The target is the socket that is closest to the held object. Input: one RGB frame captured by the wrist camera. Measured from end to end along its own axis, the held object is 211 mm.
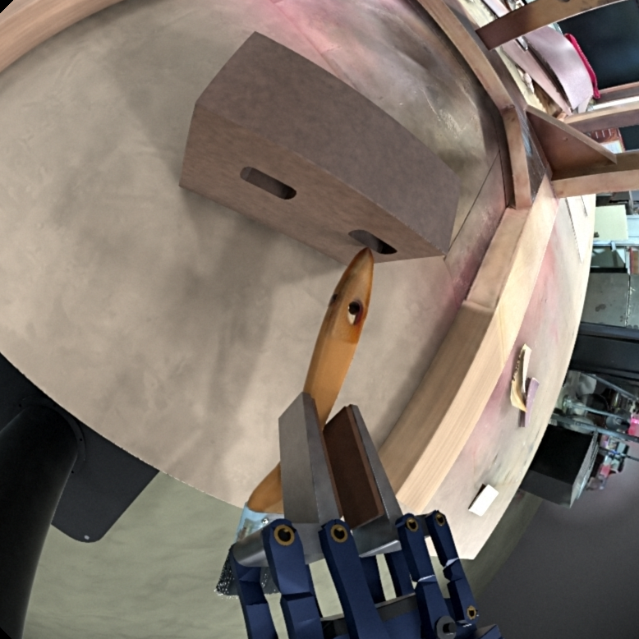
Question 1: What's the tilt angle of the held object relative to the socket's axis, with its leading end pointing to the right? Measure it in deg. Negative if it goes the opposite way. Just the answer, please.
0

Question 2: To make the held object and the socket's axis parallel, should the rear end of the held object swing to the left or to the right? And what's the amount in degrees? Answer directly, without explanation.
0 deg

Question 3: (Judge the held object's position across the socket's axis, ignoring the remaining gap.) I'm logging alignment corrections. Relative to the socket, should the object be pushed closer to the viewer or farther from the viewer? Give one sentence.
It should be pushed closer to the viewer.

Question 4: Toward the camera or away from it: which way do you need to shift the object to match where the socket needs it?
Toward
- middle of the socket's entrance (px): (372, 242)
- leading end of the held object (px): (367, 247)
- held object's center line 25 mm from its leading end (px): (352, 294)
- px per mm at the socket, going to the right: 2.1
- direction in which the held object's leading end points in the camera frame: [0.32, -0.94, 0.10]
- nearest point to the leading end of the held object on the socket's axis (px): (372, 244)
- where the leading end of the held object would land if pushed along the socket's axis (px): (368, 246)
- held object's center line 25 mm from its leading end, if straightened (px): (352, 294)
